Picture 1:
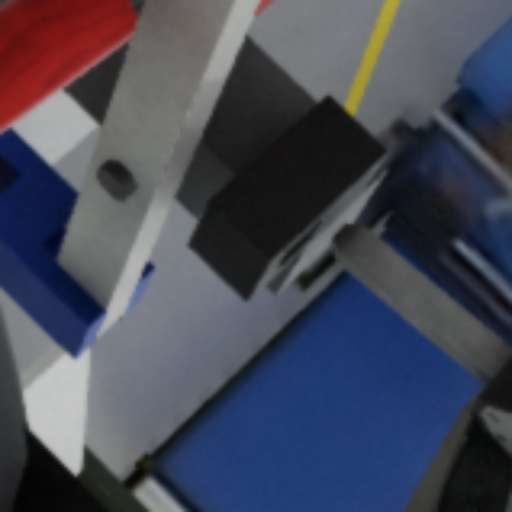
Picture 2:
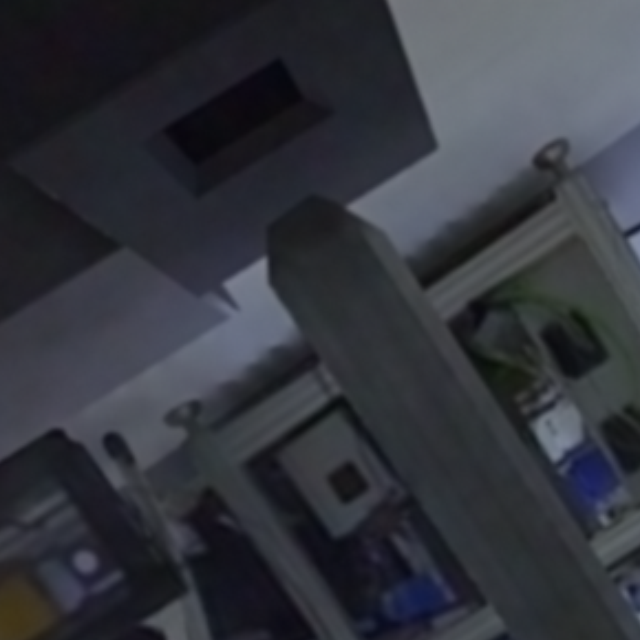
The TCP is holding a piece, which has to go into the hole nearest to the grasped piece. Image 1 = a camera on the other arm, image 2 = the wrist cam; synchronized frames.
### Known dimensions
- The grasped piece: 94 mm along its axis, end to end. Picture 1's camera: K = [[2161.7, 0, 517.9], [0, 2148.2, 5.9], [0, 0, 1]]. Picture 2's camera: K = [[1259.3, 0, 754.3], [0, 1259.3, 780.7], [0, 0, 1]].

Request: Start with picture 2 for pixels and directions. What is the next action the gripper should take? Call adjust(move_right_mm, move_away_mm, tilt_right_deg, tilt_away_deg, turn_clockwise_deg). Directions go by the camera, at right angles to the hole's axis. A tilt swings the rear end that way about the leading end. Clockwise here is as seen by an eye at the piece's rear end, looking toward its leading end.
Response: adjust(0.1, -9.1, -1, -4, 12)
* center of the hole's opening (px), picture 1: [299, 244]
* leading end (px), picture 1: [337, 233]
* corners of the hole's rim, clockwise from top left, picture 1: [287, 251], [323, 218], [311, 237], [276, 270]
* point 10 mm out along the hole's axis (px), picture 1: [330, 273]
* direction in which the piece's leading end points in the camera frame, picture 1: [-0.77, -0.63, 0.08]
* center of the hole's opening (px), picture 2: [244, 126]
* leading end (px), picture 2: [298, 213]
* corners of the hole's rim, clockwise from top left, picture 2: [147, 141], [293, 51], [328, 113], [200, 193]
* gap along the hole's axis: 4.1 mm
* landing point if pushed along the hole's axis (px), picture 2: [269, 168]
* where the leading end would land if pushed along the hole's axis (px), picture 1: [324, 221]
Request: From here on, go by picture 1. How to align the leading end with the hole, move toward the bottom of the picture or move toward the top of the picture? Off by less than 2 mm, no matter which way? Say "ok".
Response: down
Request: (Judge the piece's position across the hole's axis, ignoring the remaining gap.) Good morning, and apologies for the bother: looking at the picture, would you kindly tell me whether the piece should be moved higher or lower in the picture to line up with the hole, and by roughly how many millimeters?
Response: Lower, by 8.0 mm
